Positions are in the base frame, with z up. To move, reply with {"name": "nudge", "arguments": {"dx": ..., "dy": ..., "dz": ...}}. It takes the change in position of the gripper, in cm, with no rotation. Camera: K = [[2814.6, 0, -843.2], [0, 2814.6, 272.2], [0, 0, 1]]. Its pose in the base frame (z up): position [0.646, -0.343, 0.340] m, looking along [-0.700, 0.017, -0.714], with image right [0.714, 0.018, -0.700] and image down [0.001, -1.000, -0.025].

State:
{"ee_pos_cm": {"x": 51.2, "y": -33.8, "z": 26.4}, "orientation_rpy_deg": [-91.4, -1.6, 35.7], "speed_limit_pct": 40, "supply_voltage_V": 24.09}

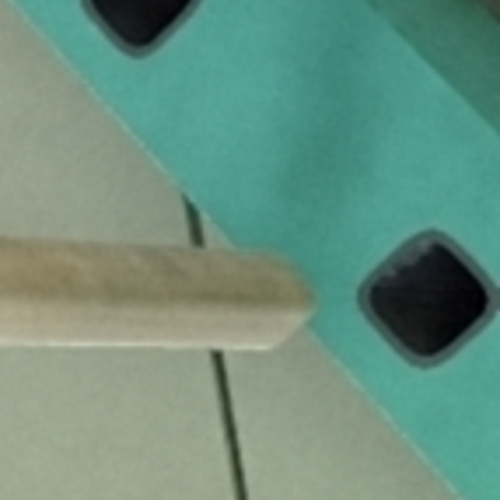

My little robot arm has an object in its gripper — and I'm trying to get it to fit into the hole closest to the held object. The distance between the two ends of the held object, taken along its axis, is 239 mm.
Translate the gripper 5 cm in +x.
{"name": "nudge", "arguments": {"dx": 5.0, "dy": 0.0, "dz": 0.0}}
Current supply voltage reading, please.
24.09 V
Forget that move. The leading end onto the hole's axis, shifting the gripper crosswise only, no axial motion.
{"name": "nudge", "arguments": {"dx": 1.4, "dy": 0.0, "dz": 0.0}}
